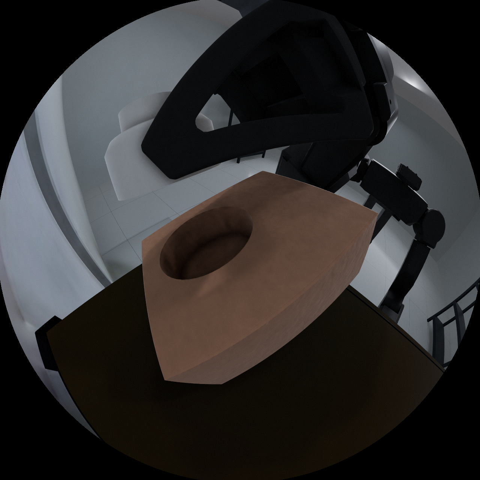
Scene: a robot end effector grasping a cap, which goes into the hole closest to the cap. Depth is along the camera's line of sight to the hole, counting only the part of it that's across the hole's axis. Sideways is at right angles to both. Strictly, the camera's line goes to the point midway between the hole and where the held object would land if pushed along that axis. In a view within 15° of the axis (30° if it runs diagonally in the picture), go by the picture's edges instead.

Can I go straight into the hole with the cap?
Not yet. Swing the cap's back end 10° left and 3° to the near side, pivoting on its leading end. Move the cap 8.1 mm to the near side. Then push it straight in.
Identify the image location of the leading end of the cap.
(169,176)
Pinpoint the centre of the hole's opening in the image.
(202,236)
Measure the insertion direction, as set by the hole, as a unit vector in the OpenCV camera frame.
[0.29, 0.71, 0.65]
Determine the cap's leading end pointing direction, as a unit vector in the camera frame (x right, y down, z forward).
[0.17, 0.81, 0.56]
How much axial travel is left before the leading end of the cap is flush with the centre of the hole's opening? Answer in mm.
30.4 mm
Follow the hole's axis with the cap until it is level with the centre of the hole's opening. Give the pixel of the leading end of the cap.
(198,229)
